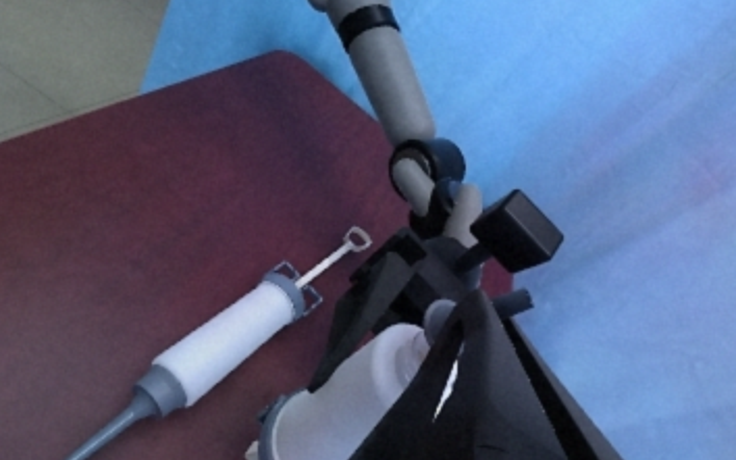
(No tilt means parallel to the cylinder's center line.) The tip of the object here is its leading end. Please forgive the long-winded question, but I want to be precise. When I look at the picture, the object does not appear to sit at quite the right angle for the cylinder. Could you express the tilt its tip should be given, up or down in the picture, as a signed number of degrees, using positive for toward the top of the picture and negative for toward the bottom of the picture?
-8°

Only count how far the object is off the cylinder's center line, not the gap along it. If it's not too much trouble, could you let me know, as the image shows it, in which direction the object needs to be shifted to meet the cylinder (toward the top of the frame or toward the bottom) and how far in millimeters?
Toward the bottom of the frame, 7.6 mm

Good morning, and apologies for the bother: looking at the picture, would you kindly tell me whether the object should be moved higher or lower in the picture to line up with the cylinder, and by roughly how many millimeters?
Lower, by 7.6 mm

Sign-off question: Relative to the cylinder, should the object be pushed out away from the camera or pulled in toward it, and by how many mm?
Out away from the camera, 2.0 mm

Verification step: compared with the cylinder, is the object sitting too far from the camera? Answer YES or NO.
NO

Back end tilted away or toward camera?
toward
